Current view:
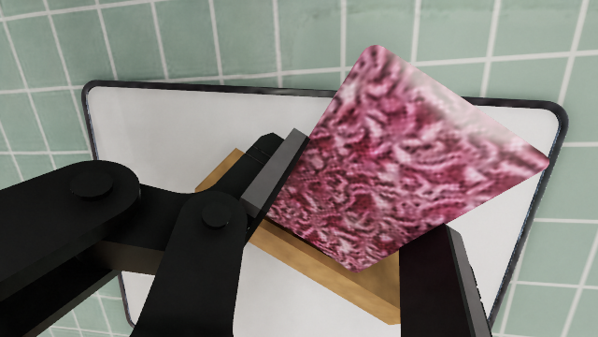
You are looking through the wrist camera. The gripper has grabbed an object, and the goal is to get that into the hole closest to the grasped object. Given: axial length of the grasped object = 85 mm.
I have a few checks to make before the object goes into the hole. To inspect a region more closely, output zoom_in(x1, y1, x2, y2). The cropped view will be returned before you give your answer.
zoom_in(240, 37, 540, 337)
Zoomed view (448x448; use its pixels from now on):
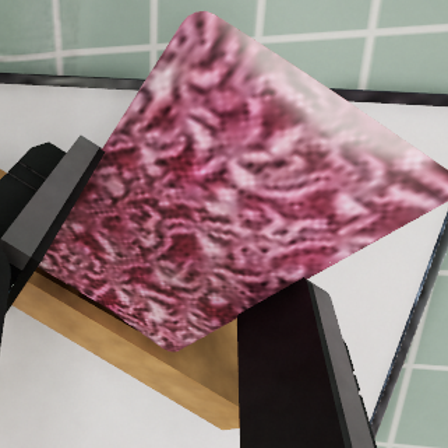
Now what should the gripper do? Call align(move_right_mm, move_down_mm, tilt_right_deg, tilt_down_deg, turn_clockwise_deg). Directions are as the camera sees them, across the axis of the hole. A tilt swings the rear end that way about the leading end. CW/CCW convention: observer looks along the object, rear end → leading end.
align(-4.7, -4.8, -5, 4, 0)
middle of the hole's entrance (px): [85, 294]
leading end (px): [101, 306]
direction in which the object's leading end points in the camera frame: [-0.42, 0.62, 0.66]
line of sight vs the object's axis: 36.7 degrees
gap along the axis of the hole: 2.9 mm
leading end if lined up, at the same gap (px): [88, 291]
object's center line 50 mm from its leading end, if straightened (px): [185, 228]
